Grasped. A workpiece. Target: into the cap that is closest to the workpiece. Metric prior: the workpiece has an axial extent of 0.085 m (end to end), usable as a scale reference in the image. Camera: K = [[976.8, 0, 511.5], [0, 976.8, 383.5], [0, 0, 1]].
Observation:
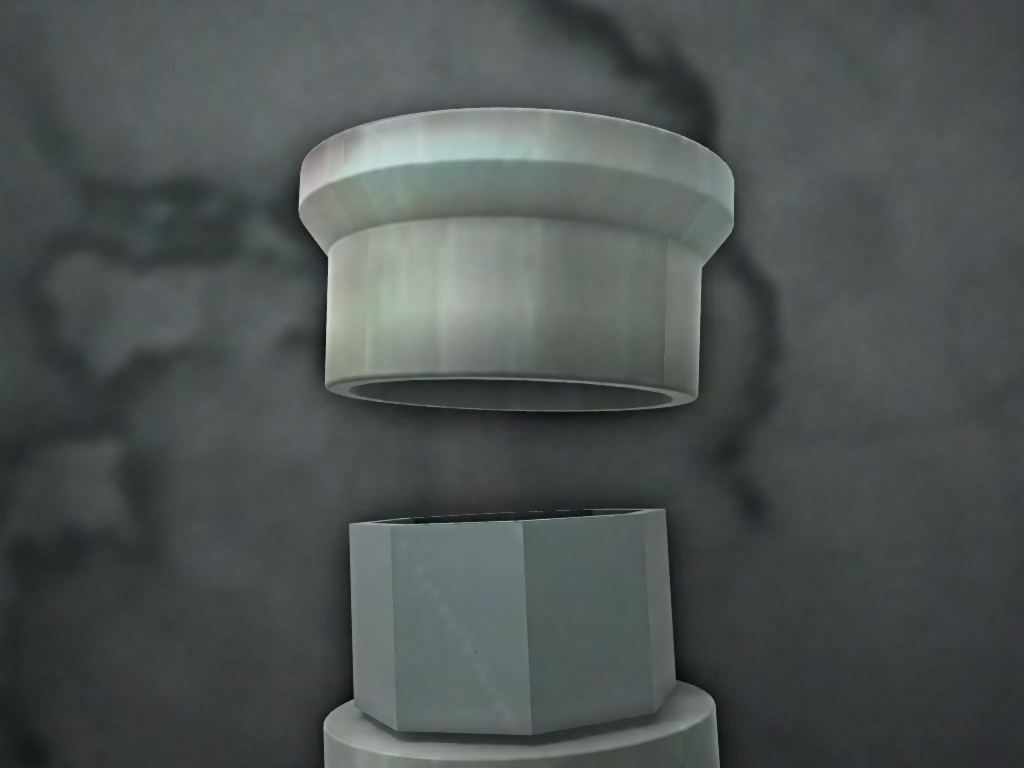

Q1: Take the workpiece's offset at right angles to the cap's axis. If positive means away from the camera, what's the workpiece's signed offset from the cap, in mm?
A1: -1.6 mm
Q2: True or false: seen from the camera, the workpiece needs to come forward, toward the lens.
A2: False
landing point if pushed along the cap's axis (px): (512, 395)
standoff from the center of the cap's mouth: 9.1 mm
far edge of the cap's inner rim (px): (511, 409)
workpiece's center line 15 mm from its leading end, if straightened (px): (503, 718)
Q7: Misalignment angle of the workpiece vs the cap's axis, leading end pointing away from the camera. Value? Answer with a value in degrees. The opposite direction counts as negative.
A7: 0
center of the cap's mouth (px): (511, 397)
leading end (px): (509, 515)
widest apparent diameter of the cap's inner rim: 324 px
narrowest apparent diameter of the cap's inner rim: 30 px
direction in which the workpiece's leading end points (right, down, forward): [-0.05, -0.99, 0.11]
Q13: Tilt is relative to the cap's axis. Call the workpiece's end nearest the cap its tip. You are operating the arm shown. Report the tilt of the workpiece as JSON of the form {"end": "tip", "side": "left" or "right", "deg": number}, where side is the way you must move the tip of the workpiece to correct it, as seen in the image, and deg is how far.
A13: {"end": "tip", "side": "right", "deg": 5}
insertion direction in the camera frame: [0.03, -0.99, 0.10]
